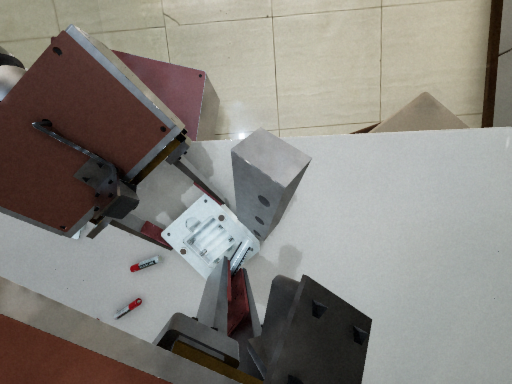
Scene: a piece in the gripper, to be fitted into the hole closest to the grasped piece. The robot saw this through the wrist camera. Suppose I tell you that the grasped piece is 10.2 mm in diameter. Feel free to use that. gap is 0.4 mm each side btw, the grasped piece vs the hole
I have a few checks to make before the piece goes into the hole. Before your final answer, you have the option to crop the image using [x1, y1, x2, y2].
[190, 190, 290, 290]
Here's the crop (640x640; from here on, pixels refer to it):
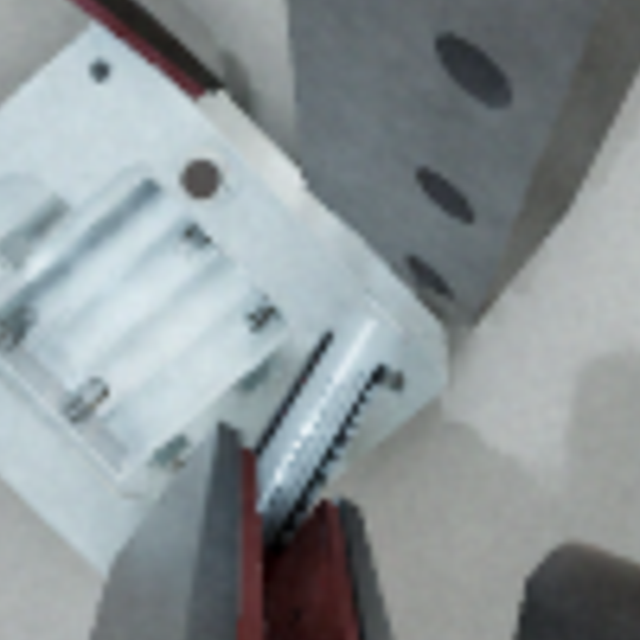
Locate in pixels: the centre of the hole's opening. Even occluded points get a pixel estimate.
(445, 196)
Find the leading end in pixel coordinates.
(378, 316)
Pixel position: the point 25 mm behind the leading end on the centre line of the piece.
(271, 494)
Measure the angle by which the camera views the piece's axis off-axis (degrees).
87°
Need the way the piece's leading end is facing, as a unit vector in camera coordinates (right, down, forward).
[0.52, -0.80, 0.31]
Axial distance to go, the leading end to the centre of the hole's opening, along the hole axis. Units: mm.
20 mm
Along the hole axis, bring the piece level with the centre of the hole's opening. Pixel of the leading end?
(472, 207)
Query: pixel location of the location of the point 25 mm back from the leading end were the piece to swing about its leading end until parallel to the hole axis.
(242, 473)
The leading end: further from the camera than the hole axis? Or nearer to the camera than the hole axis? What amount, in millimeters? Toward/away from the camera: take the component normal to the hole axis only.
Can't tell exactly from this view: somewhere between 12 mm nearer and 0 mm. A closer look or another angle would help.
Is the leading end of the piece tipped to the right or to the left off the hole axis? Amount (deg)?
left, 10°
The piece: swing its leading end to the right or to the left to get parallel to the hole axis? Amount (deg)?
right, 10°
